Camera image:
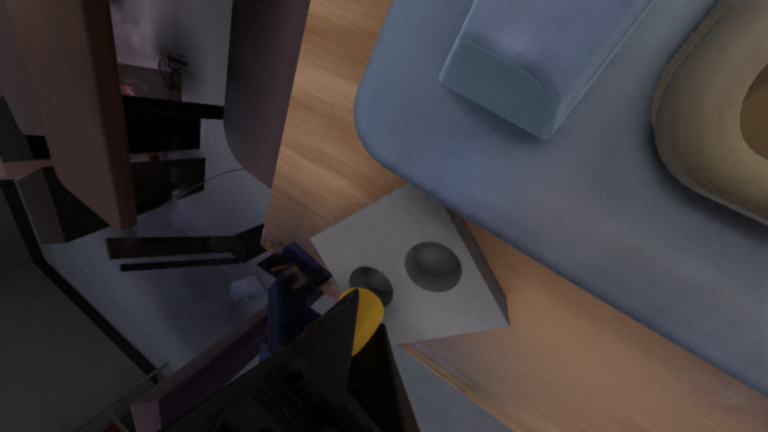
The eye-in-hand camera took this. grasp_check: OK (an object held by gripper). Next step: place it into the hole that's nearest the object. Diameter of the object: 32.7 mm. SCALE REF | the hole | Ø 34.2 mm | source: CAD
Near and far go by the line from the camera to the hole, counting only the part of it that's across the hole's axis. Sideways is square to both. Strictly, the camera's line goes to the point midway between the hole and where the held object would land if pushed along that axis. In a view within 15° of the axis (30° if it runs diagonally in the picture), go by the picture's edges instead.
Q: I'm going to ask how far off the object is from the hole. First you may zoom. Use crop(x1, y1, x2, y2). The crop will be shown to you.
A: crop(330, 250, 430, 350)
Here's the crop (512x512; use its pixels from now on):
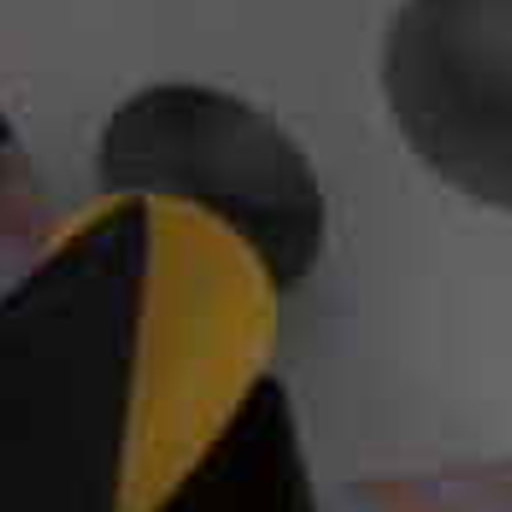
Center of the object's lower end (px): (160, 290)
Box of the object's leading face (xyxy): [47, 189, 277, 387]
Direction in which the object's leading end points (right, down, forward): [0.21, -0.32, 0.93]
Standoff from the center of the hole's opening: 7.4 mm
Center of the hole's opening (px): (206, 194)
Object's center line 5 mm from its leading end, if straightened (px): (142, 315)
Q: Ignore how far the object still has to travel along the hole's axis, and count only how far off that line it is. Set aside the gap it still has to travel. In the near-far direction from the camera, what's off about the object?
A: It's too far from the camera.
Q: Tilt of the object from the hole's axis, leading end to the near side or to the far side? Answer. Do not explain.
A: Far side
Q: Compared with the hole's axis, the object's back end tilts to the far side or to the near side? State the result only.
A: Near side
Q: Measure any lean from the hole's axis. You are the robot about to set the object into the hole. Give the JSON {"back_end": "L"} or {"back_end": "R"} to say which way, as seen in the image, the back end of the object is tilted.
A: {"back_end": "R"}
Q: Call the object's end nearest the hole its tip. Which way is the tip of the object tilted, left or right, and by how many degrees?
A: Left, 9 degrees
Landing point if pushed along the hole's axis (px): (184, 256)
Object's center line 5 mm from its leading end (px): (149, 316)
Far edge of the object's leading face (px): (108, 364)
